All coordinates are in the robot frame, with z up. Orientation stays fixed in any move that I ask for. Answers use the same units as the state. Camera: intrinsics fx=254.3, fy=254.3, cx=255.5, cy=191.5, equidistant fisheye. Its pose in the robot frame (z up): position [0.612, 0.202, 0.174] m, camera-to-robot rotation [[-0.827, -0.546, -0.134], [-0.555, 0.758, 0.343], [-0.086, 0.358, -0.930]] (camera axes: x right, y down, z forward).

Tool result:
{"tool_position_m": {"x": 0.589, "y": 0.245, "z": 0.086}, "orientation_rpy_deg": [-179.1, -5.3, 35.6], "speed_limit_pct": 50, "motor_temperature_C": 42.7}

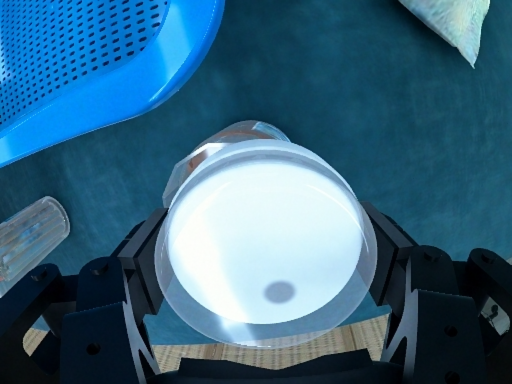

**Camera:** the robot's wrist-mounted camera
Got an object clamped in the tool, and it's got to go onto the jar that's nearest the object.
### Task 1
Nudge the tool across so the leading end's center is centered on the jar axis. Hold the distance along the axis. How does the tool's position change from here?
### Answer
{"x": 0.012, "y": 0.006, "z": 0.000}

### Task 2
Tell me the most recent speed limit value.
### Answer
50%
